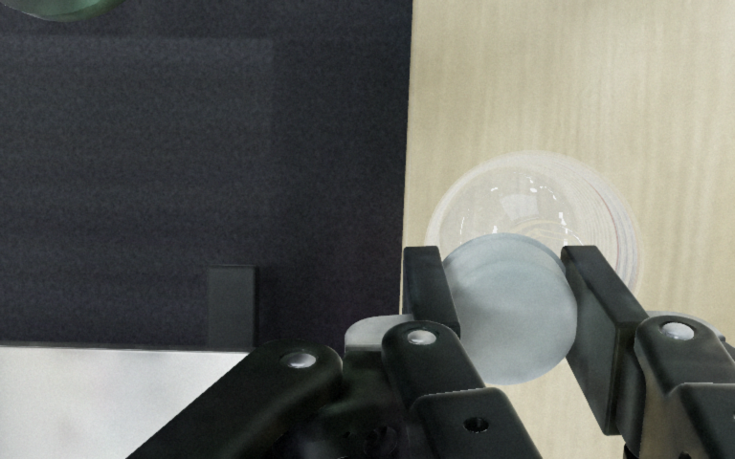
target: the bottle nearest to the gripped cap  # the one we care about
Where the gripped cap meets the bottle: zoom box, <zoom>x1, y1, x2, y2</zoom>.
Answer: <zoom>280, 80, 650, 450</zoom>
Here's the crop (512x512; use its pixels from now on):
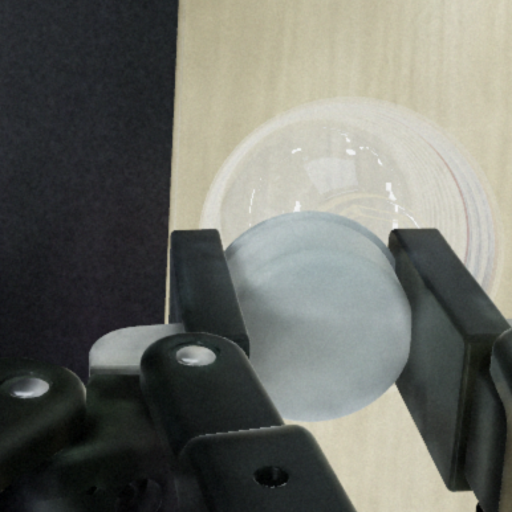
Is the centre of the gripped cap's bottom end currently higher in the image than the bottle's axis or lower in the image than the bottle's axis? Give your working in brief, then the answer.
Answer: Leading end at (303, 302), bottle at (369, 270)
Gap along the axis ≈ 30.2 mm
Pushed straight on, it lands at (296, 279)
Its miss has a component of 10.2 px down in the image
Scale that way ≈ 5.78 px/mm
Offset = 10.2 / 5.78 = 1.8 mm
Answer: lower
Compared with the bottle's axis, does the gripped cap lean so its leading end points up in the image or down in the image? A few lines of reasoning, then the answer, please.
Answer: Leading end at (303, 302)
10 mm back along its center line: (315, 333)
If it were straight, that would be at (305, 311)
The difference has a component of 23.3 px down in the image
At about 7.17 px/mm, that's 23.3 / 7.17 = 3.2 mm
Its rear end leans asin(3.2 / 10) = 19° that way, so its leading end points up in the image
Answer: up
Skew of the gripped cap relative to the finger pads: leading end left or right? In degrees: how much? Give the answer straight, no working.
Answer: right, 1°
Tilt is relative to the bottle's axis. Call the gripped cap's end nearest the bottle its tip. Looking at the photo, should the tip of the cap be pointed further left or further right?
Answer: It should be pointed further right.
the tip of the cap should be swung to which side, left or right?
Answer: right
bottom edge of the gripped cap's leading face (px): (296, 388)
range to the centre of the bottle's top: 20.3 cm
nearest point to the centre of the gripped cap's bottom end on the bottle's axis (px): (388, 291)
